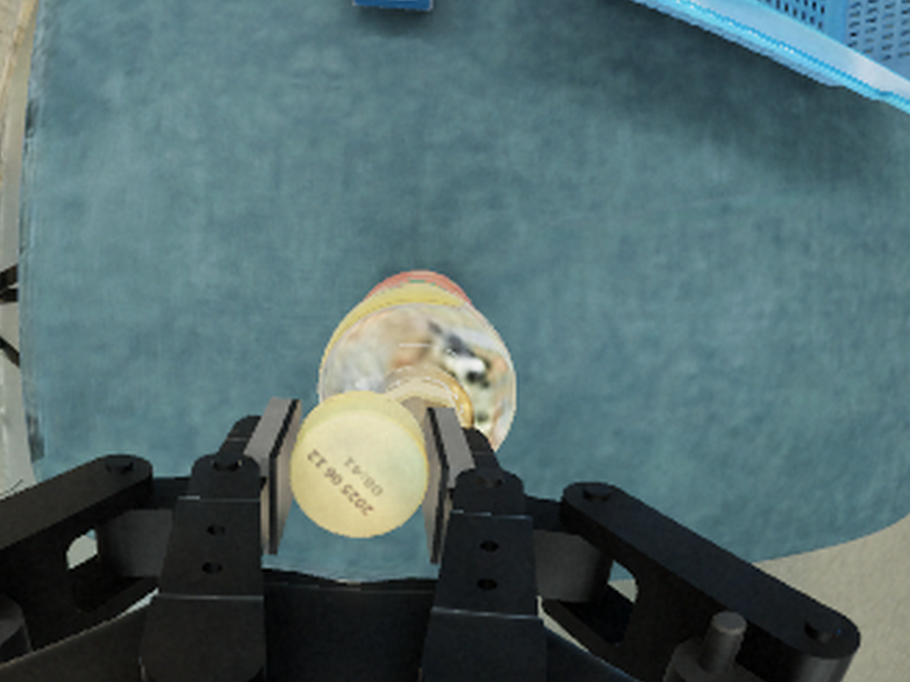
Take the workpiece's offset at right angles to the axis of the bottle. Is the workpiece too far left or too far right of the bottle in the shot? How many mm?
Left, 13 mm

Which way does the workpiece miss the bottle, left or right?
left
